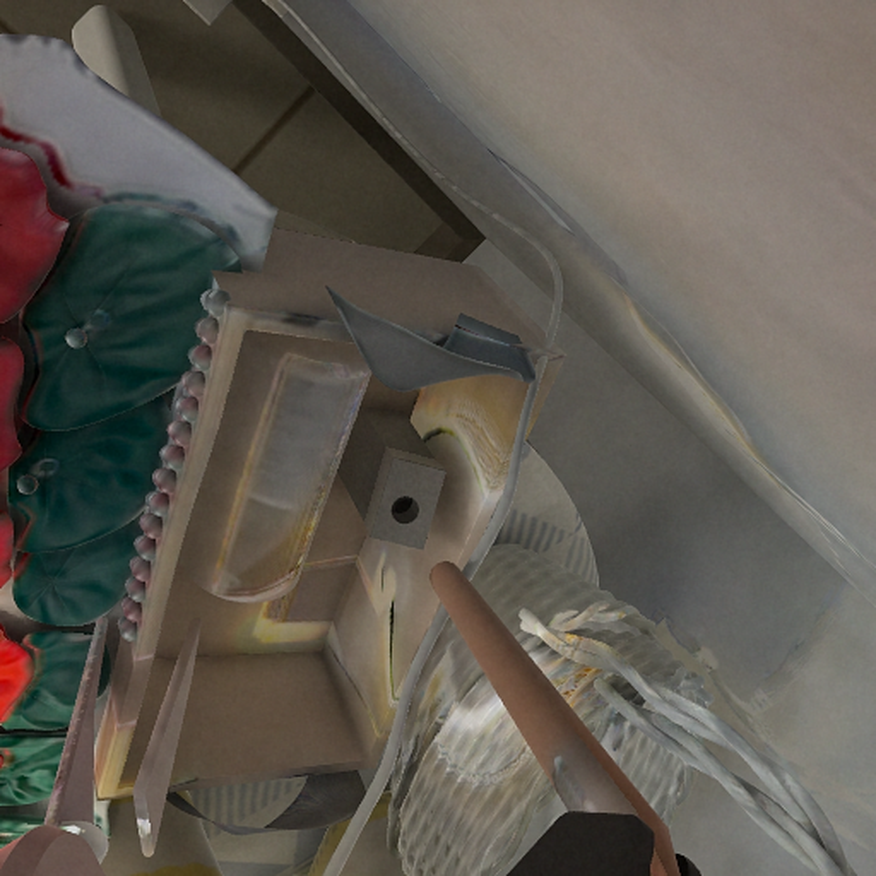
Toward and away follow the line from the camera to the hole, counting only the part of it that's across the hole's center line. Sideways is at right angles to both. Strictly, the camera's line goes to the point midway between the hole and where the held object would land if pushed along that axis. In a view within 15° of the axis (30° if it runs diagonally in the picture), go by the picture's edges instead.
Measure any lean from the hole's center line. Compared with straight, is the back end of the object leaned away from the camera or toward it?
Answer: Toward the camera

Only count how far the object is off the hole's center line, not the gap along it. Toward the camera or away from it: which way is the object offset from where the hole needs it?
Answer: Away

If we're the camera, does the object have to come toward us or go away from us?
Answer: toward us
